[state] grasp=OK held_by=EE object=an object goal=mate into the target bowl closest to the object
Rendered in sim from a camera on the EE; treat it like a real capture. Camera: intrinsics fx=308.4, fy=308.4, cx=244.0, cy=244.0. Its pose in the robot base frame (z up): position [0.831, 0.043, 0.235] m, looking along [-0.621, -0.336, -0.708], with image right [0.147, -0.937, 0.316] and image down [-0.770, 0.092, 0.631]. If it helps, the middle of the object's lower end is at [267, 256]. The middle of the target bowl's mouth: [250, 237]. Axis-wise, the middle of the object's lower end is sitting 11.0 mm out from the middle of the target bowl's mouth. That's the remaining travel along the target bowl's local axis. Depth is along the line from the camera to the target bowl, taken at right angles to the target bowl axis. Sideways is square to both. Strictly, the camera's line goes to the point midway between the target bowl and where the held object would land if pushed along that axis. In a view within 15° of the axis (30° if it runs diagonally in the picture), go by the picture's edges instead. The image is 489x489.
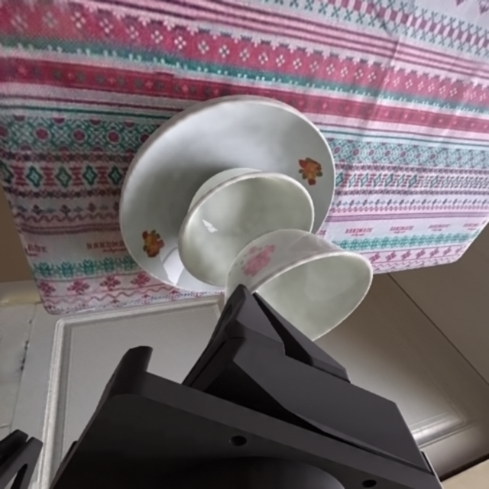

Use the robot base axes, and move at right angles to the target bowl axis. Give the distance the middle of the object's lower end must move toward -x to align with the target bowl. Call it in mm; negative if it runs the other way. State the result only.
-11

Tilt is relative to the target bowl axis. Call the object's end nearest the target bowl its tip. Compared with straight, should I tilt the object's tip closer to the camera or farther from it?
Farther from the camera.

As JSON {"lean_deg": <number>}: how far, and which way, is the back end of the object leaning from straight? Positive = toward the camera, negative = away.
{"lean_deg": -4}

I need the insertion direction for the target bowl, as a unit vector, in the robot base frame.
[0.00, 0.00, -1.00]

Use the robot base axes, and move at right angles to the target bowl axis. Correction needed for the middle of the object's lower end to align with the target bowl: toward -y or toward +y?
+y

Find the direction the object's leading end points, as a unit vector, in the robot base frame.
[0.05, 0.05, -1.00]

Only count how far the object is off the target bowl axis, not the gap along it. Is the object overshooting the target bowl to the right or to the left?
right

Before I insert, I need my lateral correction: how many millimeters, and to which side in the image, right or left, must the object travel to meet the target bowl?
4 mm, left

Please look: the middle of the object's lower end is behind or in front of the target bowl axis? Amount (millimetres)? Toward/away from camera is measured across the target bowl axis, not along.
behind, 15 mm

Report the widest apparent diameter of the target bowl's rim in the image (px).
135 px

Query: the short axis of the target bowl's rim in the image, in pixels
97 px

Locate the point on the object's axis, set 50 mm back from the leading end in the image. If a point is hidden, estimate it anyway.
[297, 308]

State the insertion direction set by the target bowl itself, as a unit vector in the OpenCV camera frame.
[-0.32, -0.63, 0.71]

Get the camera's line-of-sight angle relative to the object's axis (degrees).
53 degrees

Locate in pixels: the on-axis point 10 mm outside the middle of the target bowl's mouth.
[255, 246]

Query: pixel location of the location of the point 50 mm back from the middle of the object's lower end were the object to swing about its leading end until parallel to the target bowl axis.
[295, 306]
